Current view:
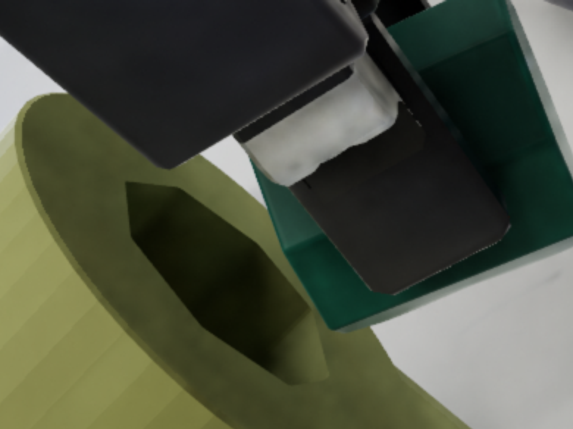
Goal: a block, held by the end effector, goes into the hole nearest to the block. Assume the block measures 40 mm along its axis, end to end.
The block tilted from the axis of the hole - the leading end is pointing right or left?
Left

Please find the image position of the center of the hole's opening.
(231, 281)

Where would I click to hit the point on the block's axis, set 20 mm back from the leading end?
(421, 167)

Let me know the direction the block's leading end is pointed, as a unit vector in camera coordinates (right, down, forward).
[-0.89, 0.36, 0.28]

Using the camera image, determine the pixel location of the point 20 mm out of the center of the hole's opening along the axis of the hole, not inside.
(320, 190)

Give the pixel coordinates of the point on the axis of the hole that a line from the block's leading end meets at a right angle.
(295, 216)

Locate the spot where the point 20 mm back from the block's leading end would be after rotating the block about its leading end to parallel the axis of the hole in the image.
(391, 124)

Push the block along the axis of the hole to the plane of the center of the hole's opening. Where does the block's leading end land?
(234, 284)

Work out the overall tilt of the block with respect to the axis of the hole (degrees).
23
